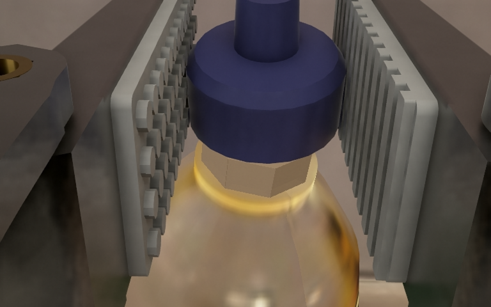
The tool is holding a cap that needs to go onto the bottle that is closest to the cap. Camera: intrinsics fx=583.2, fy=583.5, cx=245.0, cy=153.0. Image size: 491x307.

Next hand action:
Swing the cap's tail end 6° to the right, pivoting on its lower end. Then guide it straight on.
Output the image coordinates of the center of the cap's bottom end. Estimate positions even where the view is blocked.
[264, 113]
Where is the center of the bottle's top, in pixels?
[261, 127]
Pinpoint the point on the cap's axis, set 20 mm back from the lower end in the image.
[267, 2]
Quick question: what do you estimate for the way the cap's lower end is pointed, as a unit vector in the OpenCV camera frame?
[0.00, 0.75, 0.66]
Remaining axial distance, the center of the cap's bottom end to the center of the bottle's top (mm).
3 mm
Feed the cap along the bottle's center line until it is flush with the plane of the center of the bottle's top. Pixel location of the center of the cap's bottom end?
[261, 128]
